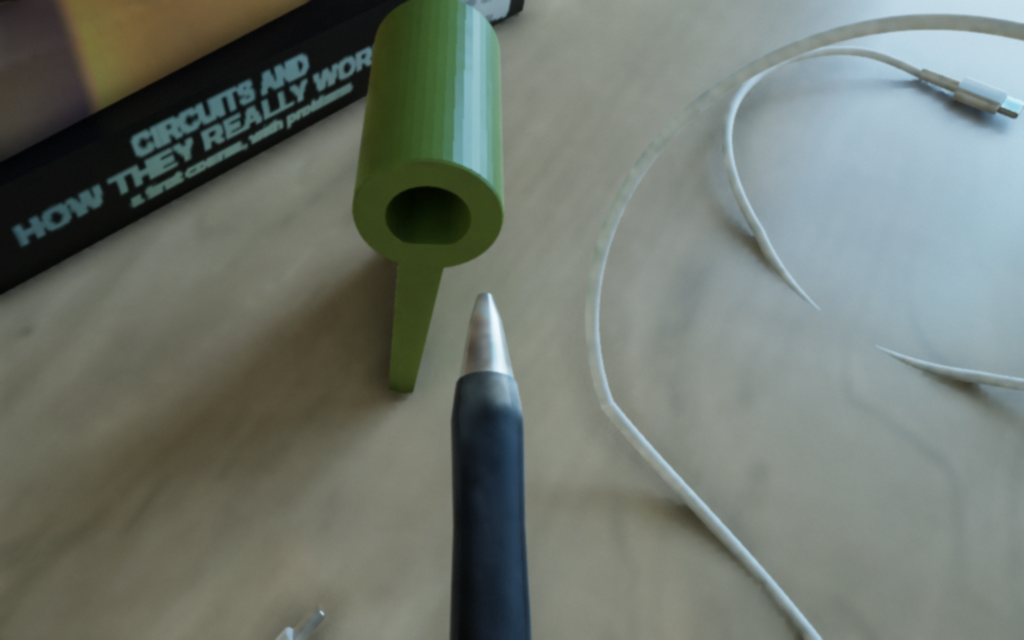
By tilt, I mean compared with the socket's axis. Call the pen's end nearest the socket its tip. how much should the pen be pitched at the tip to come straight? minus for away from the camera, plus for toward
-7°
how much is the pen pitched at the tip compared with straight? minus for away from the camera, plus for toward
+7°
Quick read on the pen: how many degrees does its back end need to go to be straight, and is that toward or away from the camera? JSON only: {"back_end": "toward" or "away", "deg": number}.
{"back_end": "toward", "deg": 7}
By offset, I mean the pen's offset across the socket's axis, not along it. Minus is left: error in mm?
10.0 mm
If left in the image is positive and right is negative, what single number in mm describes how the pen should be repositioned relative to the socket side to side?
+10.0 mm
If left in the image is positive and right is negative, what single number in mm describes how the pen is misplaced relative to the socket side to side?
-10.0 mm
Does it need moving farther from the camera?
Yes.
